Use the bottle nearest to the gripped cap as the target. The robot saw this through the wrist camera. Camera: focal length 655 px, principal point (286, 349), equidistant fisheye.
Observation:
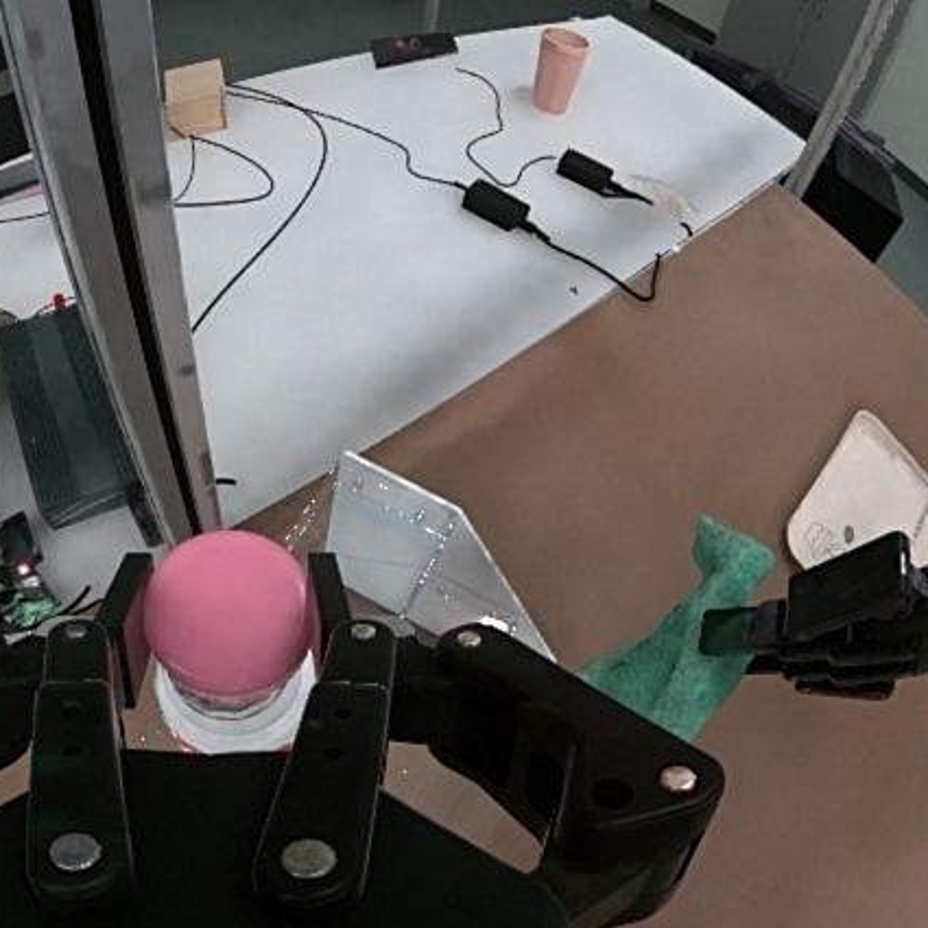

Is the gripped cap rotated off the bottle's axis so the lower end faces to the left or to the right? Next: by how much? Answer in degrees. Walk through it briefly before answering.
Lower end at (231, 623)
10 mm back along its center line: (229, 614)
If it were straight, that would be at (228, 612)
The difference has a component of 0.4 px to the right
At about 4.31 px/mm, that's 0.4 / 4.31 = 0.1 mm
Its upper end leans asin(0.1 / 10) = 1° that way, so its lower end points to the left
Final answer: Left, 1°

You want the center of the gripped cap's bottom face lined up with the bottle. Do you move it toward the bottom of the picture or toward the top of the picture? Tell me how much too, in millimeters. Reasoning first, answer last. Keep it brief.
Lower end at (231, 623), bottle at (225, 651)
Gap along the axis ≈ 16.9 mm
Pushed straight on, it lands at (236, 638)
Its miss has a component of 13.5 px toward the top of the picture
Scale that way ≈ 3.52 px/mm
Offset = 13.5 / 3.52 = 3.8 mm
Final answer: Down, 3.8 mm

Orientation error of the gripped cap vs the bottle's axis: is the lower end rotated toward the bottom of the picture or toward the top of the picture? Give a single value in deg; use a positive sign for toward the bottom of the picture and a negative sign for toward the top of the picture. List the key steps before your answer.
Lower end at (231, 623)
10 mm back along its center line: (229, 614)
If it were straight, that would be at (228, 612)
The difference has a component of 1.7 px toward the bottom of the picture
At about 4.06 px/mm, that's 1.7 / 4.06 = 0.4 mm
Its upper end leans asin(0.4 / 10) = 2° that way, so its lower end points toward the top of the picture
Final answer: -2

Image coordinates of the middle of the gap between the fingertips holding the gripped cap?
(232, 586)

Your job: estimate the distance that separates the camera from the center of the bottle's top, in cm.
18.1 cm

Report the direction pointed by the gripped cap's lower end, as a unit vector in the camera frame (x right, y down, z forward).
[-0.02, 0.59, 0.81]
